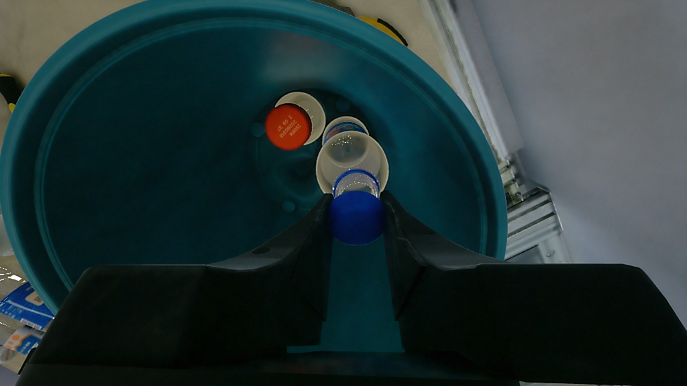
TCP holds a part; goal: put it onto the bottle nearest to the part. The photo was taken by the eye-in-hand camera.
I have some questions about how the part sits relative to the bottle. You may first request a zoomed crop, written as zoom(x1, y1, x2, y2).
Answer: zoom(300, 170, 400, 270)
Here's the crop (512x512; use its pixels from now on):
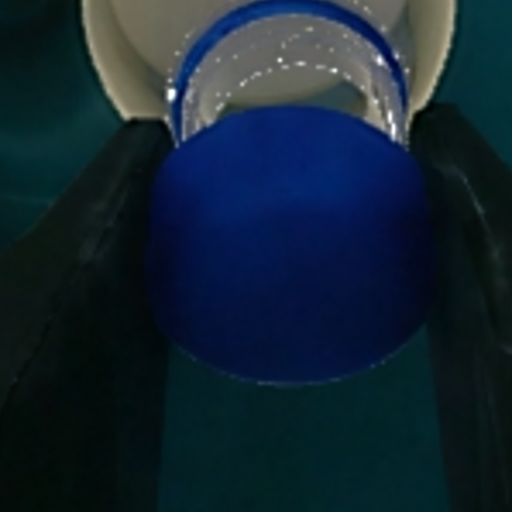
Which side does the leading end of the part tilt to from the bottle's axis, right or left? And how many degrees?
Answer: 6° right
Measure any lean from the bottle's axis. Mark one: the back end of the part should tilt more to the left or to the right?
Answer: right
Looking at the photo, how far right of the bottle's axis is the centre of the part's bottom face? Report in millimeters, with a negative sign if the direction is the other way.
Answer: -2.3
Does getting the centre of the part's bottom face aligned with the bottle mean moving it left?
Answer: No
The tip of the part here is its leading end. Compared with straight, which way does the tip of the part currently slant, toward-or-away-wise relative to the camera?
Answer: Toward the camera
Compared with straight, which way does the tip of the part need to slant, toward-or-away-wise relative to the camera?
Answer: Away from the camera
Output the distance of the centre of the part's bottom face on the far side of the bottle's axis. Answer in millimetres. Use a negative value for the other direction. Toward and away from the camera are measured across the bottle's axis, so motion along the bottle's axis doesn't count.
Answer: 0.2
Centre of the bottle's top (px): [298, 152]
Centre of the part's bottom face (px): [288, 212]
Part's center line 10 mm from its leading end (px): [290, 280]
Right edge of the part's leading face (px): [429, 196]
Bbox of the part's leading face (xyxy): [149, 103, 429, 306]
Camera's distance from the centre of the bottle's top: 14.8 cm
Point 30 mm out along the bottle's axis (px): [323, 277]
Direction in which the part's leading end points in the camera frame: [0.02, -0.63, 0.77]
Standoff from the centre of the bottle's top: 14.7 mm
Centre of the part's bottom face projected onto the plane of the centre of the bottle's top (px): [279, 157]
